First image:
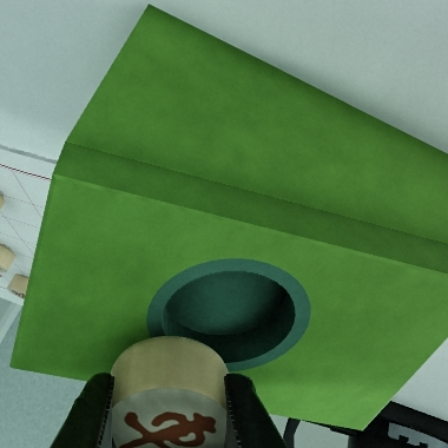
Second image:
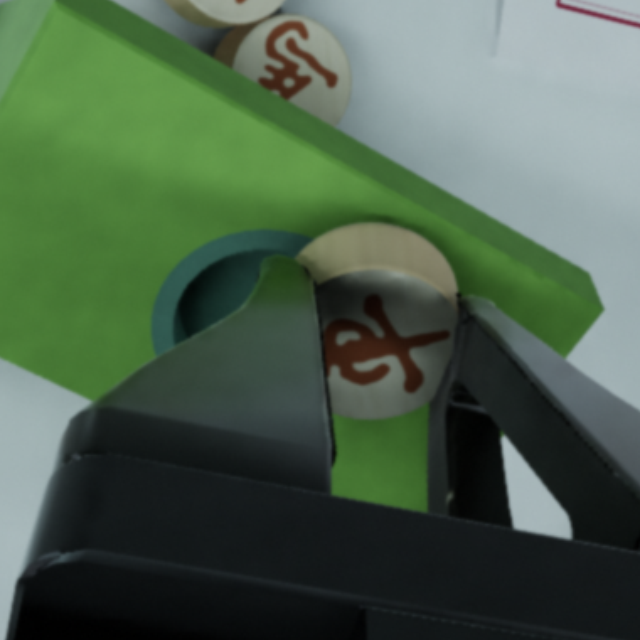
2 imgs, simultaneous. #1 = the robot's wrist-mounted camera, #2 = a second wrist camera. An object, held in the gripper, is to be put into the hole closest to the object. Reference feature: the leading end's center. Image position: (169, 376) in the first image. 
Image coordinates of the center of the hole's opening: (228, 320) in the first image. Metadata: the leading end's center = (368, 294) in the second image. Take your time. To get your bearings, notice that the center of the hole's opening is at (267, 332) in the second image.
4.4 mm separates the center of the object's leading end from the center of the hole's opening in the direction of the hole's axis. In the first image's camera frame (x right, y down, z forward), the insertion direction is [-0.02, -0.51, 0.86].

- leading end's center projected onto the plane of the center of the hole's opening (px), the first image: (169, 358)
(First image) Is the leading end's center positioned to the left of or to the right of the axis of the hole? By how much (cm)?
left, 1.3 cm
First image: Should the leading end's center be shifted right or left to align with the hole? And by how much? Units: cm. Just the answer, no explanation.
right, 1.3 cm
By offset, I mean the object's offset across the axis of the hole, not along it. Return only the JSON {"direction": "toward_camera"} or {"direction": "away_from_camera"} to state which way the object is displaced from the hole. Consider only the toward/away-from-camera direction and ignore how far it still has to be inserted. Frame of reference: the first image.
{"direction": "away_from_camera"}
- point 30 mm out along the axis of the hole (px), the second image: (256, 459)
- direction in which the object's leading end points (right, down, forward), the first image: [0.01, -0.44, 0.90]
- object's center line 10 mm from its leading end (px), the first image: (168, 421)
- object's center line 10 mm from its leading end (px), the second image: (371, 337)
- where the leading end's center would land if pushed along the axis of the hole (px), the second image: (367, 279)
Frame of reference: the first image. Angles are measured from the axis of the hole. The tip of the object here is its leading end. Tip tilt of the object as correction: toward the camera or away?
As correction, the tip should be tilted 4.5° toward the camera.
